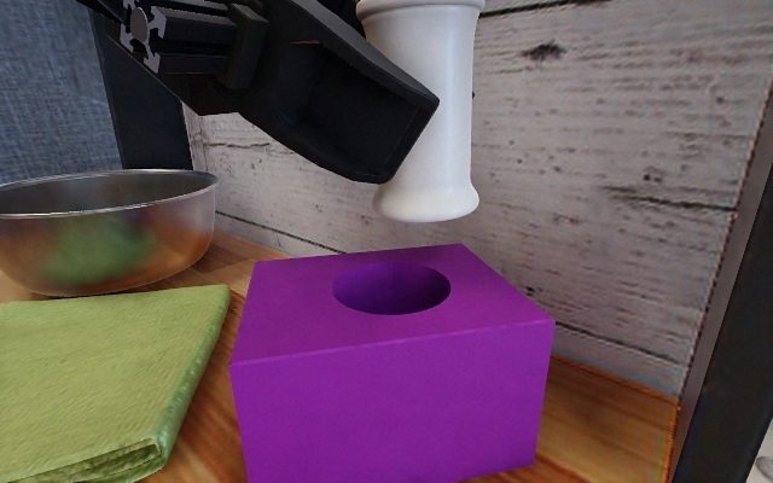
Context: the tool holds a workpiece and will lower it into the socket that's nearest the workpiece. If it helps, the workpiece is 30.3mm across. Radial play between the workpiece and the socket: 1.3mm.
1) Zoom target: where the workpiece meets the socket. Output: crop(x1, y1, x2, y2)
crop(160, 0, 600, 440)
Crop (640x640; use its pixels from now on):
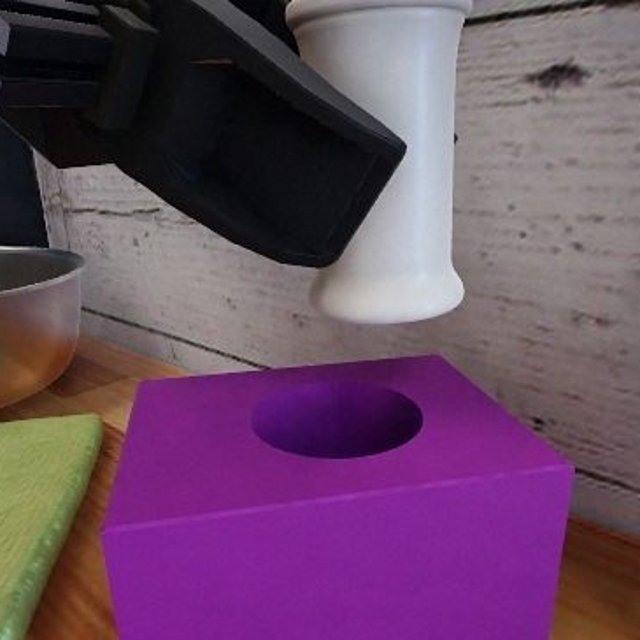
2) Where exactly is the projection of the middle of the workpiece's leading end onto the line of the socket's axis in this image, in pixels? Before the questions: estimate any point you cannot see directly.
[335, 315]
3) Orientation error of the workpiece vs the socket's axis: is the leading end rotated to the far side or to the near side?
far side
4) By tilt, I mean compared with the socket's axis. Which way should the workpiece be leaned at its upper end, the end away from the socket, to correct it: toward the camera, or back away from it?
Back away from it
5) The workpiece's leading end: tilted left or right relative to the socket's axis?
right
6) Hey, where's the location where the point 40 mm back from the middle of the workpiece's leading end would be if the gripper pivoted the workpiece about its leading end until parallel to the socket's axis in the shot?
[389, 74]
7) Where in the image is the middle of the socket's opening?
[336, 414]
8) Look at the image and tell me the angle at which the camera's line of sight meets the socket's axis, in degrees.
64°
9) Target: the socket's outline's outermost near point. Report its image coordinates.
[331, 458]
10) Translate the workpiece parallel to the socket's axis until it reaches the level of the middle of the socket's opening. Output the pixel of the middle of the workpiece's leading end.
[382, 392]
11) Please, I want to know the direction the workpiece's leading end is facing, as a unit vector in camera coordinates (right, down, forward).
[0.06, 0.93, 0.37]
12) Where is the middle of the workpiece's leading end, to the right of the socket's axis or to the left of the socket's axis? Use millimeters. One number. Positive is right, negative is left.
9.1
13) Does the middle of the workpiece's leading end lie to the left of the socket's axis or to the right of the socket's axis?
right
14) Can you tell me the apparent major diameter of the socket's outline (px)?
173 px
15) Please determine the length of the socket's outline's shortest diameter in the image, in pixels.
77 px
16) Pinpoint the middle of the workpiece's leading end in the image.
[384, 300]
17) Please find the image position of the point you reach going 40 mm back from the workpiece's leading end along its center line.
[379, 73]
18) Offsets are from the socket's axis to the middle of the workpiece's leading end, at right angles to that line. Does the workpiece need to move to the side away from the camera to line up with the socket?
No
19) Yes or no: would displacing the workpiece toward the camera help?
Yes
